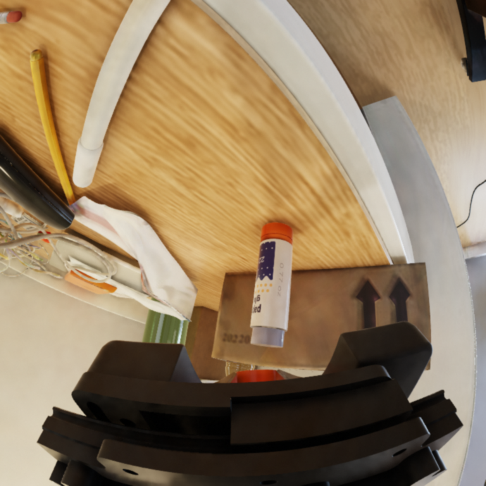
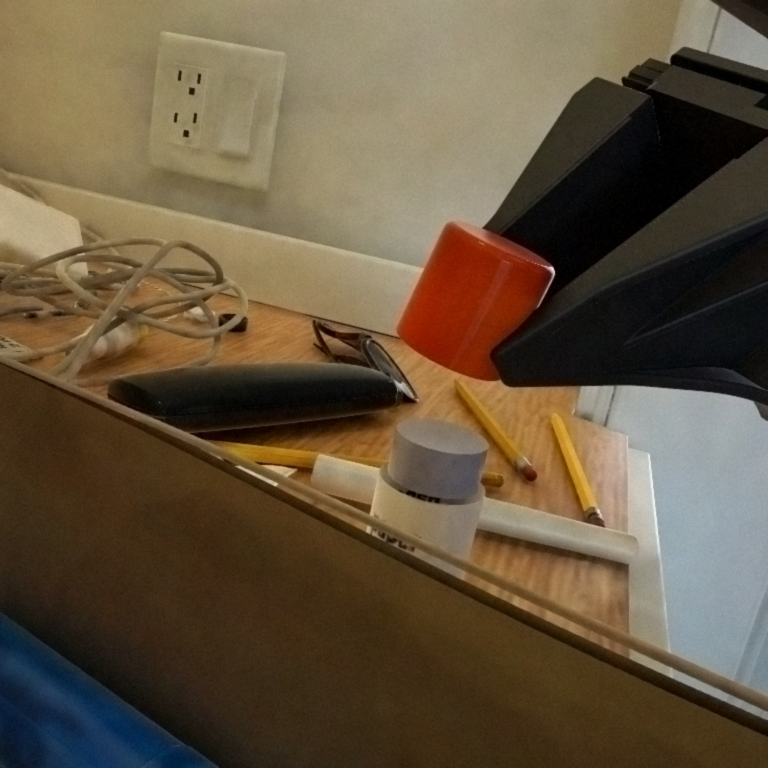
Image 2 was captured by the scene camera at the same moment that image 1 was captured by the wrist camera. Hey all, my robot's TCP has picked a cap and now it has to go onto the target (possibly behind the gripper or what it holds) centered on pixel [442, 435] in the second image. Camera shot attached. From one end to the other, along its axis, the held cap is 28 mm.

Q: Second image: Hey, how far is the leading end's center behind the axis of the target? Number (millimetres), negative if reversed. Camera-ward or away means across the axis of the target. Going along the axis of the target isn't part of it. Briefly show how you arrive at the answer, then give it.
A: The second image: leading end at (449, 352), target at (442, 435)
The first image: leading end at (256, 371), target at (266, 345)
Let g be the gap along the axis, d the offset away from the second image's camera, and s the offset to the right in the second image
s ≈ -2.6 mm
In the second image it looks 18.9 mm out along the axis: 0.95 g + 0.32 d = 18.9
In the first image it looks -4.4 mm across the axis (right is positive): -0.71 d + 0.7 s = -4.4
Solving: g = 18.7 mm, d = 3.6 mm
Final answer: 3.6

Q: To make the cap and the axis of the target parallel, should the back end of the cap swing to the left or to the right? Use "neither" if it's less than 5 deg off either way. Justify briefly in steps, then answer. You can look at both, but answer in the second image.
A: Leading end at (449, 352)
20 mm back along its center line: (486, 273)
If it were straight, that would be at (467, 267)
The difference has a component of 20.0 px to the right
At about 4.51 px/mm, that's 20.0 / 4.51 = 4.4 mm
Its back end leans asin(4.4 / 20) = 13° that way, so its leading end points to the left
Final answer: left

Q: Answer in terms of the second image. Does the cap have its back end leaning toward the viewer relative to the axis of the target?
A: yes

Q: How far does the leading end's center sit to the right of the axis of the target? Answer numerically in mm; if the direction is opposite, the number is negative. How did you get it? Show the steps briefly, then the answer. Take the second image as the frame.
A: Leading end at (449, 352), target at (442, 435)
Gap along the axis ≈ 18.7 mm
Pushed straight on, it lands at (432, 428)
Its miss has a component of 11.0 px to the left
Scale that way ≈ 4.29 px/mm
Offset = 11.0 / 4.29 = 2.6 mm
Final answer: -2.6
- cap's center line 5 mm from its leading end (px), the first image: (256, 379)
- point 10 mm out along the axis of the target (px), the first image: (264, 360)
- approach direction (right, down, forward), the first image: [0.15, -0.88, 0.45]
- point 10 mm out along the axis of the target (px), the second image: (451, 394)
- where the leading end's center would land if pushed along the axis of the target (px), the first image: (260, 344)

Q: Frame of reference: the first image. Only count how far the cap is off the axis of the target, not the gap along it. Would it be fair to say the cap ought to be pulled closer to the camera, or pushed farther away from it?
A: pushed

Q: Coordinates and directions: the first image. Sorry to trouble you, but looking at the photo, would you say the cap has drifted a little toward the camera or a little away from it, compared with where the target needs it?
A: toward

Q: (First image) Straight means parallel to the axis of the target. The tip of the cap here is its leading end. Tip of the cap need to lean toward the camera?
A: Yes
